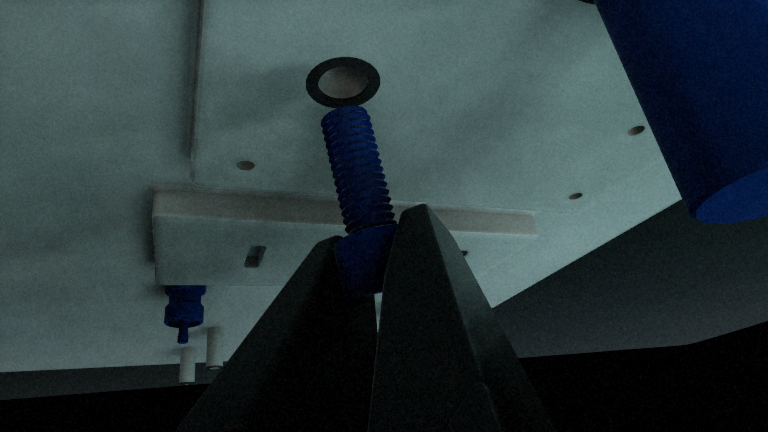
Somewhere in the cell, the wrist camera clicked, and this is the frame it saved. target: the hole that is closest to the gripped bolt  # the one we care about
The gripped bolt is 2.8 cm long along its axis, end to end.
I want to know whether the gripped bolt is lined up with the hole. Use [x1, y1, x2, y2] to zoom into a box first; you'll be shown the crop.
[150, 0, 530, 380]
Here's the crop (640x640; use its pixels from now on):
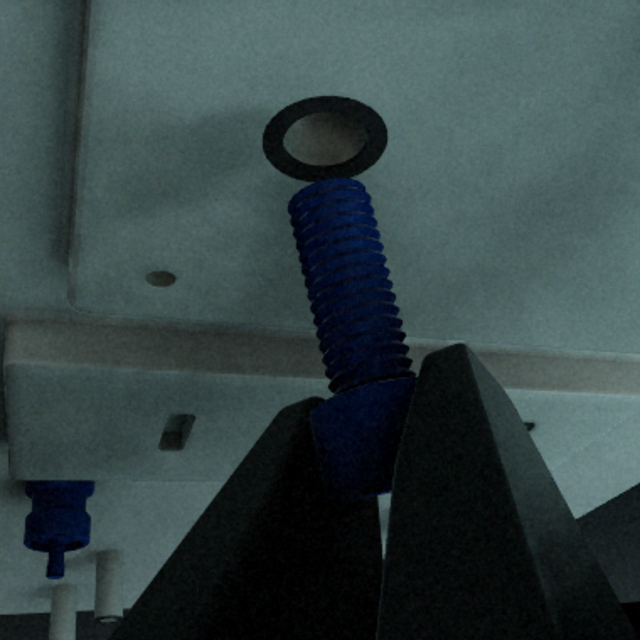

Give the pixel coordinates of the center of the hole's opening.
x=325, y=142

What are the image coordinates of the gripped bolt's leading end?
x=328, y=199

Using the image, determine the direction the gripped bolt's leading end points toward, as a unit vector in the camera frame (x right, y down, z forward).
[-0.24, -0.94, 0.25]

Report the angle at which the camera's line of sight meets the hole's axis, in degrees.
48

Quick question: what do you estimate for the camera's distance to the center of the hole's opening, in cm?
9.1 cm

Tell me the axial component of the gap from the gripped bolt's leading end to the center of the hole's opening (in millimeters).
9.2

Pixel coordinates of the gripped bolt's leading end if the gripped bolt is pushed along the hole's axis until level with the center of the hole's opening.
x=320, y=127

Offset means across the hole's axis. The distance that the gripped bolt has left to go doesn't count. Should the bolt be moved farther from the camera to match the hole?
Yes

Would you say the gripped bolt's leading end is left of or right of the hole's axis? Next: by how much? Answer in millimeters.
0.4 mm left

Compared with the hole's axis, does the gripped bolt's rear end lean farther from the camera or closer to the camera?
Farther

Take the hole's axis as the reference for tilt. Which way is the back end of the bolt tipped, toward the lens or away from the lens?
Away from the lens

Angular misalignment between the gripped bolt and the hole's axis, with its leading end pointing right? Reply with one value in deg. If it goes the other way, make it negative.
-7

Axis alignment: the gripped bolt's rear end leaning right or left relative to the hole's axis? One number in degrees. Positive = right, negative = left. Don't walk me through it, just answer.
7
